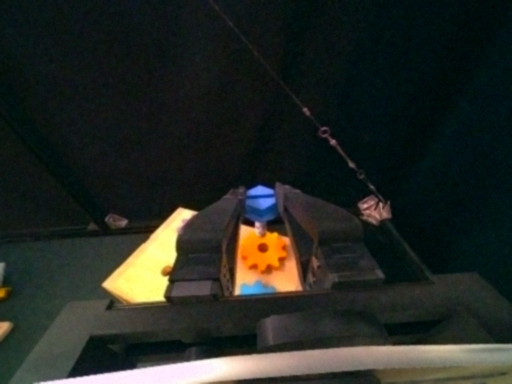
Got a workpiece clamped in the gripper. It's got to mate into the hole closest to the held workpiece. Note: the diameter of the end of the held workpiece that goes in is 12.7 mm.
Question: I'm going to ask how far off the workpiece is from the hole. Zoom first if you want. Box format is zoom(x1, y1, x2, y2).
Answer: zoom(190, 170, 290, 270)
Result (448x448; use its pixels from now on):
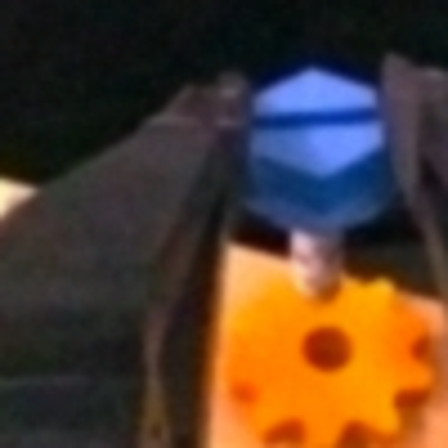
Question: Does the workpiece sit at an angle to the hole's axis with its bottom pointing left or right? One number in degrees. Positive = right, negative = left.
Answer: -1
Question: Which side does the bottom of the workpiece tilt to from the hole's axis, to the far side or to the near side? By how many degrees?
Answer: Far side, 7°
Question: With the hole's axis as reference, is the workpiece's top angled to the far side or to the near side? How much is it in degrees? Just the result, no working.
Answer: Near side, 7°
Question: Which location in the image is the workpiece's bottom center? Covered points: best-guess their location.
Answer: (317, 286)
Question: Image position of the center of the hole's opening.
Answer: (328, 347)
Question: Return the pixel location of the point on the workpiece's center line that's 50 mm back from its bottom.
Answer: (317, 150)
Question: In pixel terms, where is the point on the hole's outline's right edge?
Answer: (354, 346)
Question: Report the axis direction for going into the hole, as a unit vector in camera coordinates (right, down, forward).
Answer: [0.05, 0.77, 0.63]
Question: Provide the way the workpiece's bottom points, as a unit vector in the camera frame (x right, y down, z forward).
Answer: [0.02, 0.70, 0.72]
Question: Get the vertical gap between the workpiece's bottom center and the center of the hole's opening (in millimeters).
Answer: 25 mm
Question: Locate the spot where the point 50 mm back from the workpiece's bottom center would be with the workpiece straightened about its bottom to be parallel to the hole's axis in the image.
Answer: (310, 129)
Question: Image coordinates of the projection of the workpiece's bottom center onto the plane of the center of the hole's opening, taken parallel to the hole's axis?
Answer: (320, 347)
